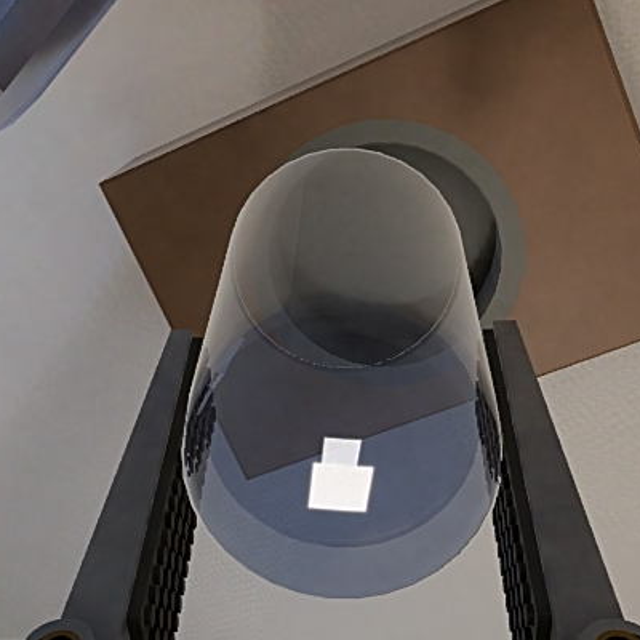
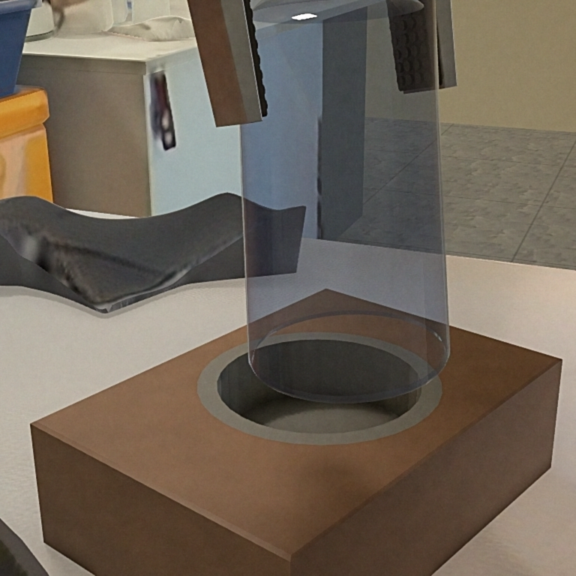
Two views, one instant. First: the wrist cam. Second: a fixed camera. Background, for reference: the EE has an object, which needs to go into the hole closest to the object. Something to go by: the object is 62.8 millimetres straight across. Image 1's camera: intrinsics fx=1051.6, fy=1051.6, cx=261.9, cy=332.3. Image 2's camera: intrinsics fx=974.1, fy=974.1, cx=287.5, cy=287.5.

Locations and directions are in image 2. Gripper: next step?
Swing the object's rear end 3° to the right, pivoting on its leading end. Shift the object 9 mm to the left and 4 mm nearer to the camera. Then slide it straight in.
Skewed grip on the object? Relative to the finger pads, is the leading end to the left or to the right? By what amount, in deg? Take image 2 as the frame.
0°
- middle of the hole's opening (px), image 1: (383, 258)
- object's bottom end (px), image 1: (345, 263)
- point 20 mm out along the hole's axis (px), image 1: (380, 279)
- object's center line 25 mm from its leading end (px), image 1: (344, 291)
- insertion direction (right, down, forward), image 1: [0.14, -0.33, 0.93]
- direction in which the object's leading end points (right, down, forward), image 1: [0.08, -0.34, 0.94]
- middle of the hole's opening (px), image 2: (319, 381)
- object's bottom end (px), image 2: (348, 354)
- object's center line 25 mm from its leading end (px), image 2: (345, 281)
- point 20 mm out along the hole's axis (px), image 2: (319, 323)
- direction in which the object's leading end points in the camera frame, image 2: [0.06, 0.92, 0.39]
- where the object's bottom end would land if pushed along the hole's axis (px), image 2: (348, 376)
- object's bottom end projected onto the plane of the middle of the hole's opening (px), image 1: (346, 255)
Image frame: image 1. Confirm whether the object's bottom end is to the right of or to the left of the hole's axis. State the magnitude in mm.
10 mm left
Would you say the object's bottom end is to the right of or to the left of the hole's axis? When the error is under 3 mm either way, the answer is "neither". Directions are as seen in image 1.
left
